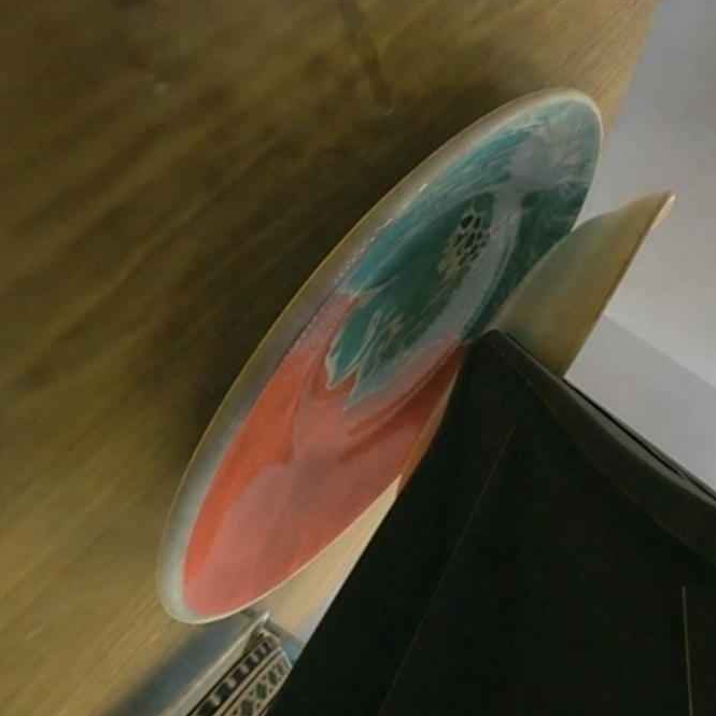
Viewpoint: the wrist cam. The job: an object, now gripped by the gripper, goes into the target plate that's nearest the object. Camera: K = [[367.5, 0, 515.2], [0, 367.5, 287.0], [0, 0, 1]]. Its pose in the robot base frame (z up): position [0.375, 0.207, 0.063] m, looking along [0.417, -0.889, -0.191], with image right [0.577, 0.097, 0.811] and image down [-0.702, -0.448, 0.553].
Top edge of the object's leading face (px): [576, 241]
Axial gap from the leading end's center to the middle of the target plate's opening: 11.2 mm
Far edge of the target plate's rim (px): [491, 358]
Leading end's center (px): [502, 346]
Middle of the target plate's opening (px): [464, 343]

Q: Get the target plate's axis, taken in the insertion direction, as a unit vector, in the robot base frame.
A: [0.00, 0.00, -1.00]

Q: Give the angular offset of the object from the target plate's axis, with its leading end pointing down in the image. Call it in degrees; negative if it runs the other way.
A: 0

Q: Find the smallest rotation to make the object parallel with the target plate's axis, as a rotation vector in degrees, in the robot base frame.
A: [0, 0, 0]
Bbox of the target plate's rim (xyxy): [196, 107, 595, 592]
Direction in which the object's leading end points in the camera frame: [-0.81, -0.55, 0.19]

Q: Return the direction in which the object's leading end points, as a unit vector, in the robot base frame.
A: [0.00, 0.00, -1.00]

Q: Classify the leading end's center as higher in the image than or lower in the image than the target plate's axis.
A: Higher

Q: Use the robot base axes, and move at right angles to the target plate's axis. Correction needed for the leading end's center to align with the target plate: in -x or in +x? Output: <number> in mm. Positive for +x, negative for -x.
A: -15.4

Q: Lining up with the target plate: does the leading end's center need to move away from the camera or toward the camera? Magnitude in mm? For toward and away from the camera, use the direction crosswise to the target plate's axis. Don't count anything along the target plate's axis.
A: Toward, 24.9 mm

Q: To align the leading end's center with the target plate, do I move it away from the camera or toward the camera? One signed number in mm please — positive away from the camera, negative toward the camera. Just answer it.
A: -24.9
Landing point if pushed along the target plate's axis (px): [484, 333]
